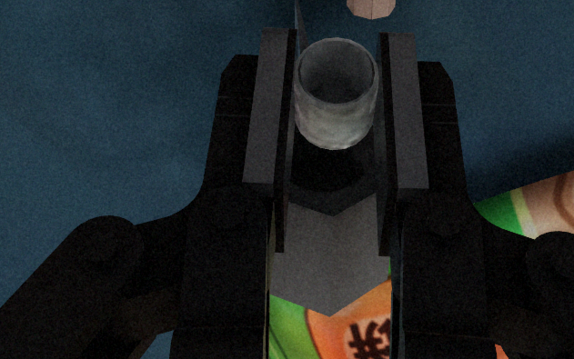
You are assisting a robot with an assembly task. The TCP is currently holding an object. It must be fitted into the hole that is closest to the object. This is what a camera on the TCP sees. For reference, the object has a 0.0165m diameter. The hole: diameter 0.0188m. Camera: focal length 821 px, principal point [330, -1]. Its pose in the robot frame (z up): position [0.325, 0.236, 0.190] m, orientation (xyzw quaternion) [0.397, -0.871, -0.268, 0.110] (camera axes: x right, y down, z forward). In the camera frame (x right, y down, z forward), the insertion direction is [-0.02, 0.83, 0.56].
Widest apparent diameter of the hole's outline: 90 px
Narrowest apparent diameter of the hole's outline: 64 px
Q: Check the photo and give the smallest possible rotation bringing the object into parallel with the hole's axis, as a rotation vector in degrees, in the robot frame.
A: [15, 16, 1]
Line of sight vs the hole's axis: 45 degrees
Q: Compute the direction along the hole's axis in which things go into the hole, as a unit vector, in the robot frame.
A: [-0.74, 0.68, 0.00]
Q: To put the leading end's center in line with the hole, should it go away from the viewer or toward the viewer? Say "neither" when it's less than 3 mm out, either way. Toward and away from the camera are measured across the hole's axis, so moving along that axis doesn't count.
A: Toward
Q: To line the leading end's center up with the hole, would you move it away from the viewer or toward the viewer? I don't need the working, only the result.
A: Toward
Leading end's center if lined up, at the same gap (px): [323, 131]
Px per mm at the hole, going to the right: 4.8
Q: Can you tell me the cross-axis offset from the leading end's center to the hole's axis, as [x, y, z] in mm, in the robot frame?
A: [1.3, 1.4, 4.7]
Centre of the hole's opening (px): [323, 158]
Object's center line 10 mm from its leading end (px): [335, 93]
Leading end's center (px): [333, 116]
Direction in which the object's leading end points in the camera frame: [-0.02, 0.56, 0.83]
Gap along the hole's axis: 7.6 mm
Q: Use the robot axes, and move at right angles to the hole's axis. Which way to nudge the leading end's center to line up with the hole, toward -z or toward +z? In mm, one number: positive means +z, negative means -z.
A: 4.7
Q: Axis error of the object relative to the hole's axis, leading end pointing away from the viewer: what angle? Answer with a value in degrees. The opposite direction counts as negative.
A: 22
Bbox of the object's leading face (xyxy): [294, 81, 373, 152]
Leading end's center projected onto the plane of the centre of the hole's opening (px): [332, 142]
